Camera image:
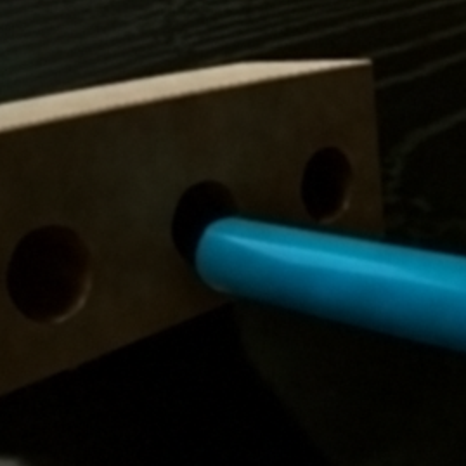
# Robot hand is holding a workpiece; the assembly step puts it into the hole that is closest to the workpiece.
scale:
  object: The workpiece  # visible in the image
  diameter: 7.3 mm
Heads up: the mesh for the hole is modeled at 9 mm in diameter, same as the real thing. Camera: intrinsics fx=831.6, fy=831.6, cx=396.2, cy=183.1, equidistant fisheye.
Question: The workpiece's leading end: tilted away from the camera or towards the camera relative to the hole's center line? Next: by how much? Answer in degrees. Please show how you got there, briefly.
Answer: Leading end at (219, 252)
20 mm back along its center line: (371, 285)
If it were straight, that would be at (372, 285)
The difference has a component of 0.3 px towards the camera
At about 7.34 px/mm, that's 0.3 / 7.34 = 0.0 mm
Its back end leans asin(0.0 / 20) = 0° that way
Answer: 0°

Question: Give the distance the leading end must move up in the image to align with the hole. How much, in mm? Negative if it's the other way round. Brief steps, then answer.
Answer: Leading end at (219, 252), hole at (207, 224)
Gap along the axis ≈ 2.1 mm
Pushed straight in, it lands at (206, 249)
Its miss has a component of 25.5 px down in the image
Scale that way ≈ 9.76 px/mm
Offset = 25.5 / 9.76 = 2.6 mm
Answer: 2.6
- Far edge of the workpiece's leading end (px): (245, 257)
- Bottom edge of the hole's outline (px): (198, 267)
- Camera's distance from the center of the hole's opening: 8.6 cm
